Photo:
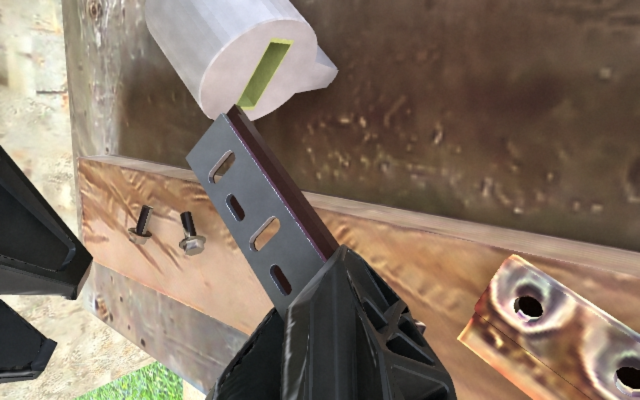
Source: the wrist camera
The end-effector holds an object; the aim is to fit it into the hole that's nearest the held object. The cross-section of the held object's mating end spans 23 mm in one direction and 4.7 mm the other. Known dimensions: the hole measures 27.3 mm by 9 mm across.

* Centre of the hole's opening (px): (261, 76)
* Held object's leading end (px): (211, 132)
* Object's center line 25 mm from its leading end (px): (251, 193)
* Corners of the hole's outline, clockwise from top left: (270, 42), (290, 44), (254, 106), (234, 106)
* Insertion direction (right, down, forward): [-0.56, -0.77, 0.31]
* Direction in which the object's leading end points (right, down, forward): [-0.54, -0.74, 0.40]
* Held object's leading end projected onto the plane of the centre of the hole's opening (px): (190, 100)
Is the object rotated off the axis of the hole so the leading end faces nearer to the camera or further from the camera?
Further
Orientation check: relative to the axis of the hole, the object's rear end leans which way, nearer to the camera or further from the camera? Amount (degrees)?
6° nearer
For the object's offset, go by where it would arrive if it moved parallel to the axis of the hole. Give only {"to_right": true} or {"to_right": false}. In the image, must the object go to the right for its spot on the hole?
{"to_right": true}
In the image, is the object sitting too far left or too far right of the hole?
Left
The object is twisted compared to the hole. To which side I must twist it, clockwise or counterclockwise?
Counterclockwise
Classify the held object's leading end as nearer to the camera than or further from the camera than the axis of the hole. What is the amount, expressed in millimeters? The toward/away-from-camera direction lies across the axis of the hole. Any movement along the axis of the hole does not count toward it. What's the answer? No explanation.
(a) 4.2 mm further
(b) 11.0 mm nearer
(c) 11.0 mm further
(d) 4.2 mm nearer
b
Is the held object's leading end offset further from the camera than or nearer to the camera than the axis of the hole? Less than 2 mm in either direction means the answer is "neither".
Nearer
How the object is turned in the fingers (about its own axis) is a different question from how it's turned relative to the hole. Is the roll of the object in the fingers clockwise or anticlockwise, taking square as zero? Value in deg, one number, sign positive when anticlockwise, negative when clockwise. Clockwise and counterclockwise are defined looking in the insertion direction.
-5
